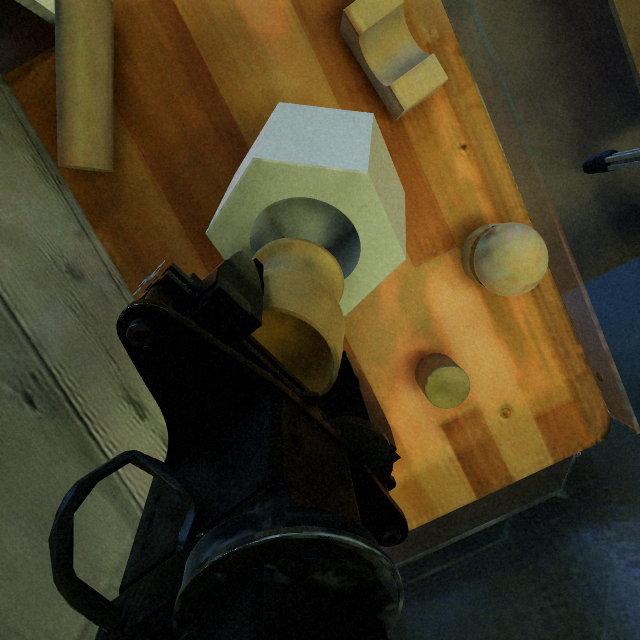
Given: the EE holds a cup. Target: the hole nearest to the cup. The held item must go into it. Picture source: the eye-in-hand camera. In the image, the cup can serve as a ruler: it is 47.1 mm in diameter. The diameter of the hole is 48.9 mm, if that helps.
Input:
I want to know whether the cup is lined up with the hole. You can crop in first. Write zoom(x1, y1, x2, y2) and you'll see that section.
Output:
zoom(190, 200, 470, 480)
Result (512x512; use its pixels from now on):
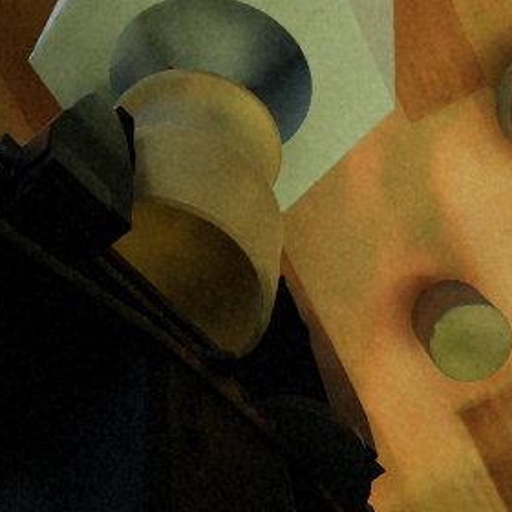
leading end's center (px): x=193, y=149
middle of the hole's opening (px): x=210, y=86
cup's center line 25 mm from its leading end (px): x=176, y=206
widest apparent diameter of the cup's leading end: 178 px
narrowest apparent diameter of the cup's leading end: 152 px
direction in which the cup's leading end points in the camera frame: [0.10, -0.56, 0.82]
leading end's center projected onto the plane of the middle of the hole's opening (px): x=199, y=122
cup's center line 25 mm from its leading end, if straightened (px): x=176, y=221
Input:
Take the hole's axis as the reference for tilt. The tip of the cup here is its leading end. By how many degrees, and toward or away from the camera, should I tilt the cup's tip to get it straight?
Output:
10 degrees, toward the camera.
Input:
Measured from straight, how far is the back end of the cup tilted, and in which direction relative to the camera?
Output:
10°, toward the camera
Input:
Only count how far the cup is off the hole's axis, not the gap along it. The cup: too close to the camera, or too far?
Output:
Too far
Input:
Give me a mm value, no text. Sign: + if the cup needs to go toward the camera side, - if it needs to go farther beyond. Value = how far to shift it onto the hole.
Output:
11.5
